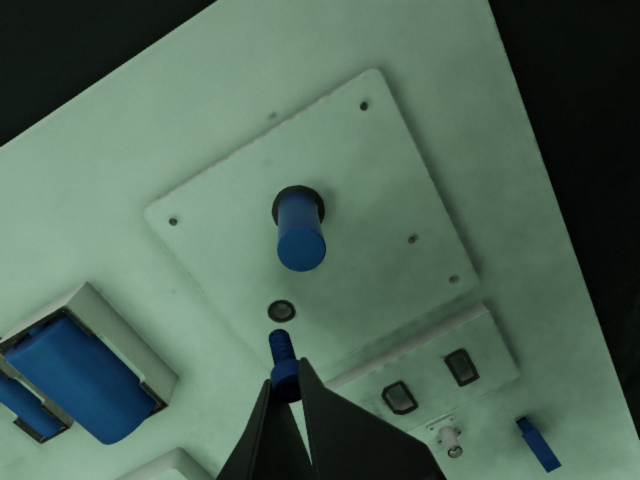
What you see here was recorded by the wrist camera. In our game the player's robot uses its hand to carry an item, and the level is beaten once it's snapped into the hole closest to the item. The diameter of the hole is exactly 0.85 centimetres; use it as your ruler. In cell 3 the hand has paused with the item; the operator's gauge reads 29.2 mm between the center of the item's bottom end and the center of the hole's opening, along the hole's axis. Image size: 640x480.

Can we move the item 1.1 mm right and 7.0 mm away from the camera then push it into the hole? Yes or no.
No. Tilt the item's rear end 10° left, pivoting on its leading end. Then make that move, and guide it straight in.
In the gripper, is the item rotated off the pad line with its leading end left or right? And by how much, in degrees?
0°
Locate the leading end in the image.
(278, 337)
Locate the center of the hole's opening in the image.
(281, 311)
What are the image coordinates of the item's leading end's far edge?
(278, 345)
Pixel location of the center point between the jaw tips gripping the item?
(295, 381)
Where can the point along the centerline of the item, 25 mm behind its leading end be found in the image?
(290, 382)
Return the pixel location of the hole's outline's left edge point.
(272, 311)
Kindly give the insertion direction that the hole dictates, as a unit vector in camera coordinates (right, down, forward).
[-0.09, -0.39, 0.92]
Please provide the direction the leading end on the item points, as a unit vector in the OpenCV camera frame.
[-0.25, -0.41, 0.88]
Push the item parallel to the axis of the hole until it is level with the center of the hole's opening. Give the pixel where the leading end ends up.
(279, 298)
